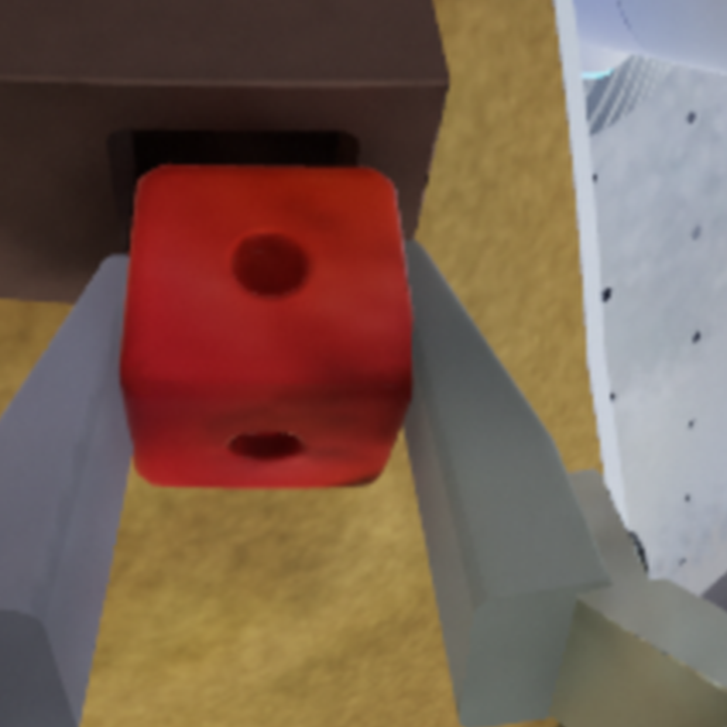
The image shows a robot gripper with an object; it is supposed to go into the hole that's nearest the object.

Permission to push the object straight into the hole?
No. Shift the object 4 mm to the left. Then slide it straight in.

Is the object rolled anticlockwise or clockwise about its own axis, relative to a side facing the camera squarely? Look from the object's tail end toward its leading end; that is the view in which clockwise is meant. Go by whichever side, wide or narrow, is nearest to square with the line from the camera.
clockwise

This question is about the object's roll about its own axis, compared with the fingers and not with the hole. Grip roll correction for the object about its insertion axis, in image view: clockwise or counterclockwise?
counterclockwise

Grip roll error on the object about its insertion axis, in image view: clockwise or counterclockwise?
clockwise
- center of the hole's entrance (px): (233, 208)
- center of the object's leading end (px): (261, 233)
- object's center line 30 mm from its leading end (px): (264, 421)
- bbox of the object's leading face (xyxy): [140, 155, 391, 294]
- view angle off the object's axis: 53°
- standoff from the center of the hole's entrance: 5 mm
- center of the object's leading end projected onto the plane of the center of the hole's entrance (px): (261, 207)
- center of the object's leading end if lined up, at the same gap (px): (232, 234)
